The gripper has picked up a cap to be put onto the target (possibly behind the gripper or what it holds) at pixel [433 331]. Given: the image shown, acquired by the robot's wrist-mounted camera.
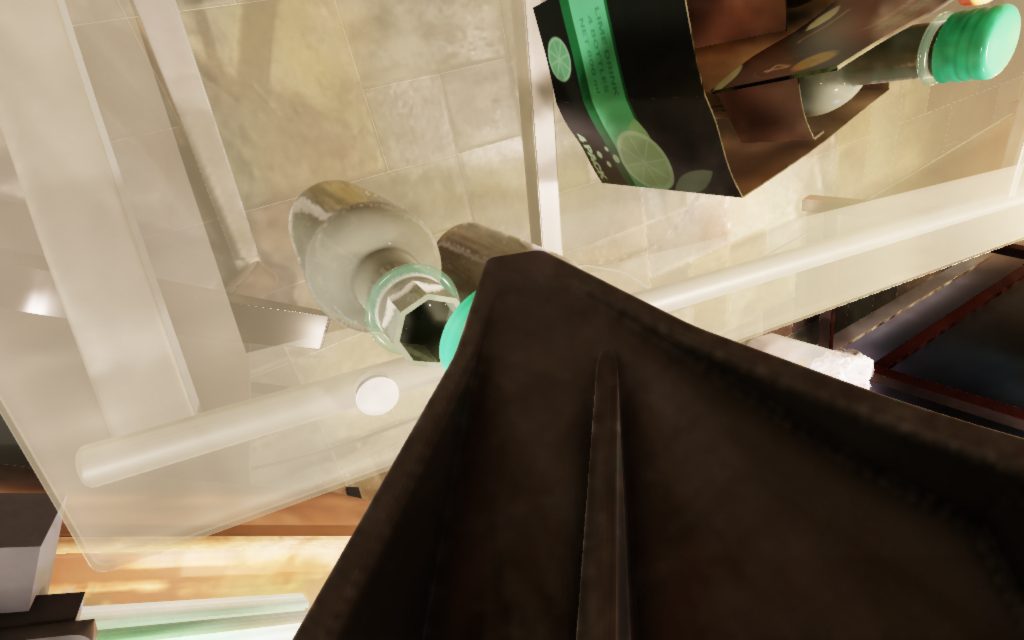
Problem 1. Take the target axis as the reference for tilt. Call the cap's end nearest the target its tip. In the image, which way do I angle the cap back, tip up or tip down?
Tip down
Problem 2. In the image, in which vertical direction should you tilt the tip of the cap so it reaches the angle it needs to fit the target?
Down
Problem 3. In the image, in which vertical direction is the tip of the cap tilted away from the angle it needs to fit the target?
Up
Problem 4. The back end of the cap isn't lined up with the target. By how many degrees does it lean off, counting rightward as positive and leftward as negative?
+10°
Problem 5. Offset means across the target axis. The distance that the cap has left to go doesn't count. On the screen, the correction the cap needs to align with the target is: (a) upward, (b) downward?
(b) downward
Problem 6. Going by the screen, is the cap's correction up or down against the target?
The correction is down on the screen.
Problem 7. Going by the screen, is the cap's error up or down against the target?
The error is up on the screen.
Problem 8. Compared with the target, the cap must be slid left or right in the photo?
Left
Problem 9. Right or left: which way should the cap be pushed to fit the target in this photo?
It should be pushed to the left.
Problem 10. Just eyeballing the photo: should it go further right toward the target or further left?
It should go further left.
